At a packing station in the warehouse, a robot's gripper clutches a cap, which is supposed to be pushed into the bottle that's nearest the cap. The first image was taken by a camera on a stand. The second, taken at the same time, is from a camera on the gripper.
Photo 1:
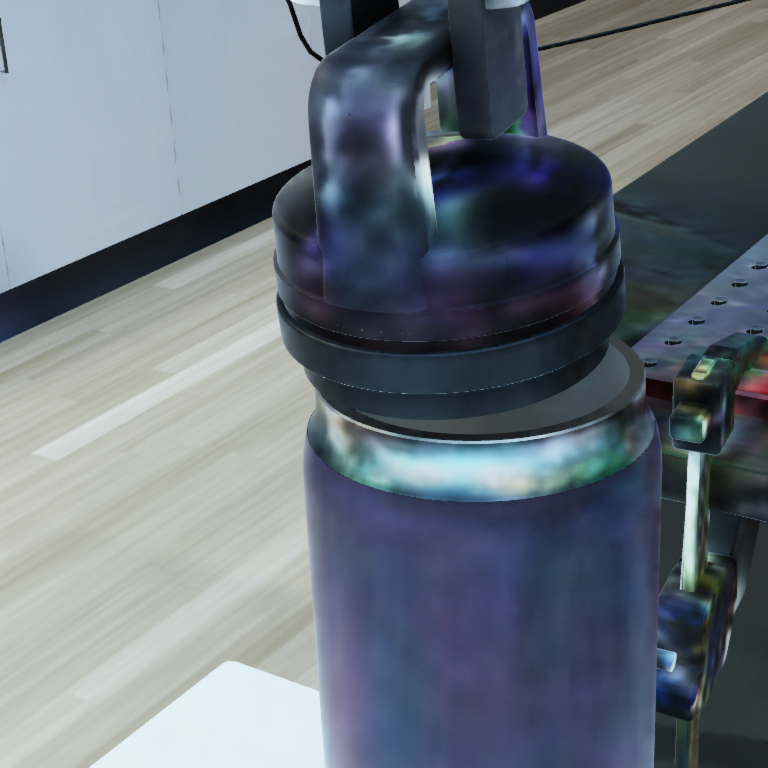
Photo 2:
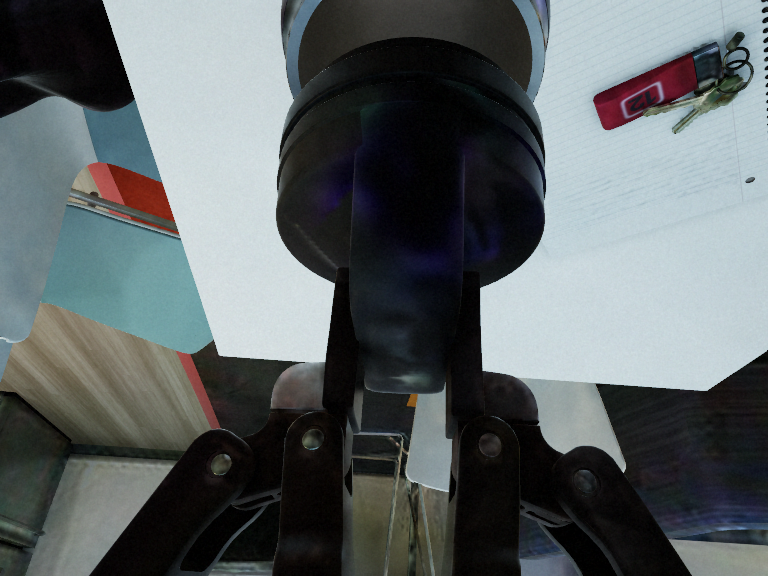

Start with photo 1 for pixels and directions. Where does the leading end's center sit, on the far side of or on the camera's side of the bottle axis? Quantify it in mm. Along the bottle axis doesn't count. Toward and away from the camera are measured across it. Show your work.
Photo 1: leading end at (455, 343), bottle at (479, 370)
Photo 2: leading end at (411, 136), bottle at (413, 79)
Let g be the gap along the axis, d the offset away from photo 1's camera, and s the offset to the right in photo 1
s ≈ -5.4 mm
In photo 1 it looks 6.2 mm out along the axis: 0.92 g + 0.39 d = 6.2
In photo 2 it looks 16.4 mm out along the axis: 0.57 g - 0.76 d - 0.32 s = 16.4
Solving: g = 11.3 mm, d = -10.8 mm
So: Camera's side, 10.8 mm

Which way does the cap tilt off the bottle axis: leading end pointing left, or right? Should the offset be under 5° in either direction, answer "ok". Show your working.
Leading end at (455, 343)
50 mm back along its center line: (434, 132)
If it were straight, that would be at (448, 126)
The difference has a component of 13.9 px left
At about 4.71 px/mm, that's 13.9 / 4.71 = 3.0 mm
Its rear end leans asin(3.0 / 50) = 3° that way, so its leading end points right
So: ok

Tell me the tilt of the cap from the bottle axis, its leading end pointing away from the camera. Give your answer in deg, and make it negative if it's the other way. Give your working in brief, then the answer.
Leading end at (455, 343)
50 mm back along its center line: (434, 132)
If it were straight, that would be at (448, 126)
The difference has a component of 4.8 px towards the camera
At about 1.19 px/mm, that's 4.8 / 1.19 = 4.0 mm
Its rear end leans asin(4.0 / 50) = 5° that way, so its leading end points away from the camera
So: +5

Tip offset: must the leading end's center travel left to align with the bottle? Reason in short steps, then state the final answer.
Leading end at (455, 343), bottle at (479, 370)
Gap along the axis ≈ 11.4 mm
Pushed straight in, it lands at (456, 389)
Its miss has a component of 23.2 px left
Scale that way ≈ 4.31 px/mm
Offset = 23.2 / 4.31 = 5.4 mm
So: No
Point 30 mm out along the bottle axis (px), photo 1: (476, 249)
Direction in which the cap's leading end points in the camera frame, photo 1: [0.11, 0.88, 0.47]
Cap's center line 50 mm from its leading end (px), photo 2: (407, 275)
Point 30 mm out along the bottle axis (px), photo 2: (414, 146)
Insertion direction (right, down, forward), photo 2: [0.03, -0.83, 0.56]
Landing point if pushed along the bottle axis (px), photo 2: (411, 112)

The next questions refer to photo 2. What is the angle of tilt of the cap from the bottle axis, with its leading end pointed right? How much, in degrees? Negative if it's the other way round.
+1

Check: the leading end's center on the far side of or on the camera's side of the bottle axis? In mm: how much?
Far side, 12.1 mm

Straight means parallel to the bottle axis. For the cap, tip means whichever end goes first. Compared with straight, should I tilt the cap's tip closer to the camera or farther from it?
Farther from the camera.

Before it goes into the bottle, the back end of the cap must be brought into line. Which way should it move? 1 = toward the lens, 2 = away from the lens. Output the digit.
1
